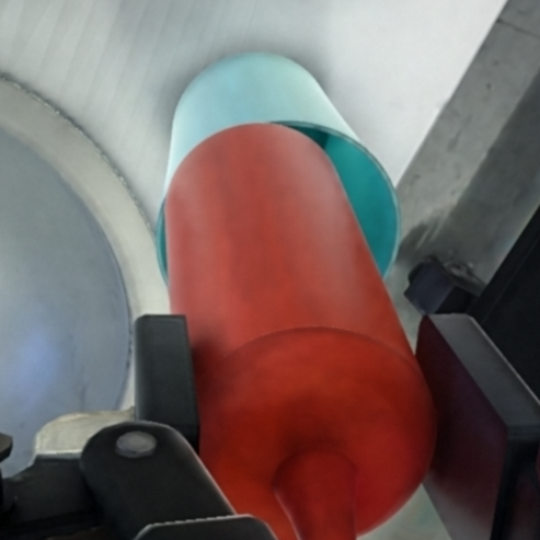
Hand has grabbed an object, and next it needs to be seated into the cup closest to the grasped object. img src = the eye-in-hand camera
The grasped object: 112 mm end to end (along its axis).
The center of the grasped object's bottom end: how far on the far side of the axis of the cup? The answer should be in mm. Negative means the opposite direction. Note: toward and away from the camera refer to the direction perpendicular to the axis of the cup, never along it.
-9.4
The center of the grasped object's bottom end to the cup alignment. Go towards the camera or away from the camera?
Away
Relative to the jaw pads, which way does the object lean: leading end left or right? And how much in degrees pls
Right, 1°
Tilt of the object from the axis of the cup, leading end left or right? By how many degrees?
0°
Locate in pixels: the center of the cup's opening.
(277, 239)
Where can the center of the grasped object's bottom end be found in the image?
(251, 204)
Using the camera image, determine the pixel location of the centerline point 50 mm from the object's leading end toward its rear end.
(279, 324)
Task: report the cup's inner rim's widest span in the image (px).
238 px
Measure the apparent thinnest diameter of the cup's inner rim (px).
210 px
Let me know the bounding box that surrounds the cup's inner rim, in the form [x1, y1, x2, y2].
[160, 126, 395, 341]
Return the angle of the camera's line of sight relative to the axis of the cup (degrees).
25°
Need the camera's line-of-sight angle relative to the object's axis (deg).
23°
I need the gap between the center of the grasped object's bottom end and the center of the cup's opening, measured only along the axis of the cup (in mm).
1.7 mm
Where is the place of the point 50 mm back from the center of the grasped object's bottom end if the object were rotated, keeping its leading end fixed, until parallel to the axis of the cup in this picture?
(277, 324)
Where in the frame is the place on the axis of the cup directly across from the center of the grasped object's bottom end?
(278, 242)
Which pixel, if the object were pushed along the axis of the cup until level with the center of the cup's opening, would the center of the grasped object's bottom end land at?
(251, 201)
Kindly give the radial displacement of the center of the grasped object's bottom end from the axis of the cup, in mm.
9.9 mm
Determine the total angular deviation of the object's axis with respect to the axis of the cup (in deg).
0°
